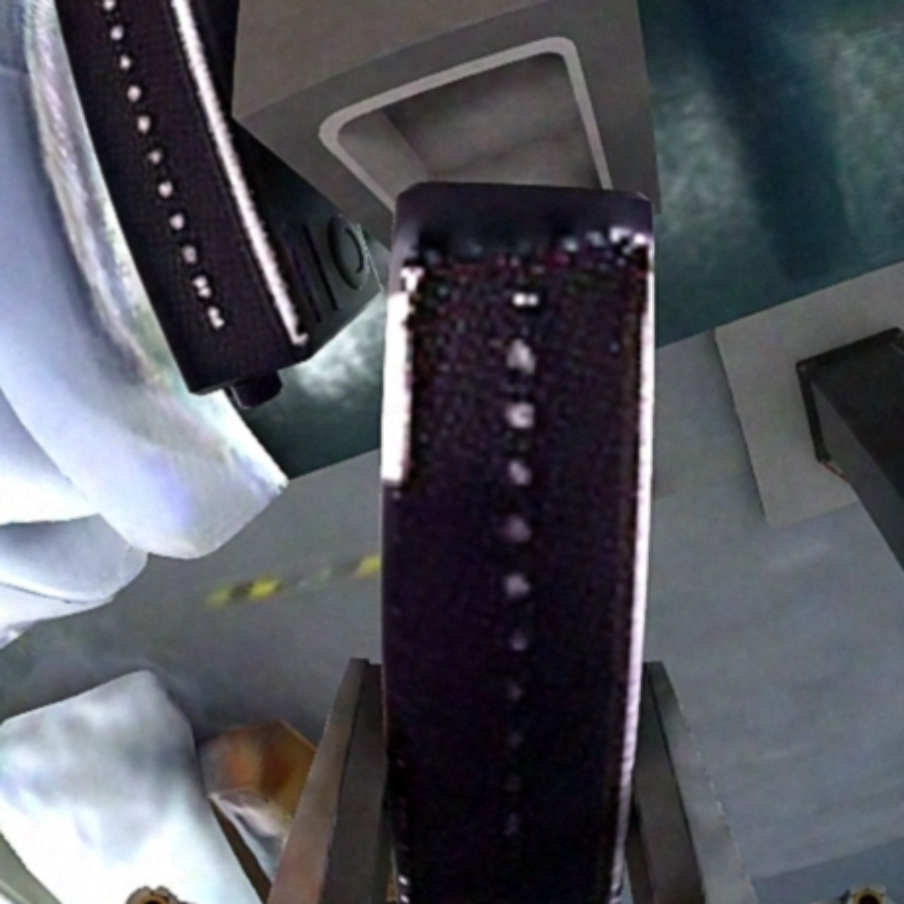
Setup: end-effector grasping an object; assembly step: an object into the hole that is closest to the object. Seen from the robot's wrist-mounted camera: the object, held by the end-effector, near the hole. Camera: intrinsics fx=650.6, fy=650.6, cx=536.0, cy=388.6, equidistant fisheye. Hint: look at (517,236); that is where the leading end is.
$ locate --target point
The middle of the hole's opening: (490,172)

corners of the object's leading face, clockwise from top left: (394,178), (653,189), (593,275), (429,269)
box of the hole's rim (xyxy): [324, 47, 608, 255]
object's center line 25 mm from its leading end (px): (513,343)
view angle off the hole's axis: 58.1°
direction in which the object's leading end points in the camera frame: [0.03, -1.00, 0.06]
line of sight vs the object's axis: 73.3°
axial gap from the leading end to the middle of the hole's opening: 16.9 mm
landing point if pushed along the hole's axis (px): (503,176)
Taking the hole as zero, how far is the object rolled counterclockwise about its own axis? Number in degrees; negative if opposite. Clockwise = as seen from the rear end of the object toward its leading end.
-16.0
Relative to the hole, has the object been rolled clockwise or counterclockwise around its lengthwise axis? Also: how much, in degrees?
16.0° clockwise
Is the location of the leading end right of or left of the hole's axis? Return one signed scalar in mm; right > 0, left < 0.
2.9
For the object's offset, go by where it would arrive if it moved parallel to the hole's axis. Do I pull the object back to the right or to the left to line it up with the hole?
left
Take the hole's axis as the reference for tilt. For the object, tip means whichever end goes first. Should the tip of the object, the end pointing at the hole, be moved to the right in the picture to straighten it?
No
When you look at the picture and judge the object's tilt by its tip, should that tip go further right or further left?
The tip should go further left.
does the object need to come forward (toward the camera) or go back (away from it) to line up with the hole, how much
forward, 2.8 mm
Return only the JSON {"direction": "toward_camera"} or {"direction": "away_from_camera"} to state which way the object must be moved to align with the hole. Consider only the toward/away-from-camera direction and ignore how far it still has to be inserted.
{"direction": "toward_camera"}
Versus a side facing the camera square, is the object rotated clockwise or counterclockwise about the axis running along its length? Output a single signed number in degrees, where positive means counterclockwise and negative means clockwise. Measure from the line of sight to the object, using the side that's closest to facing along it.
-1.8
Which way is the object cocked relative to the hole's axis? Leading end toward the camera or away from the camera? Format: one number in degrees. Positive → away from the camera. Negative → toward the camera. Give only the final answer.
-8.8
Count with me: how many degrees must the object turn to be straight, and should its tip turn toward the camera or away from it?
8.8 degrees, away from the camera.
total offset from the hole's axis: 4.1 mm
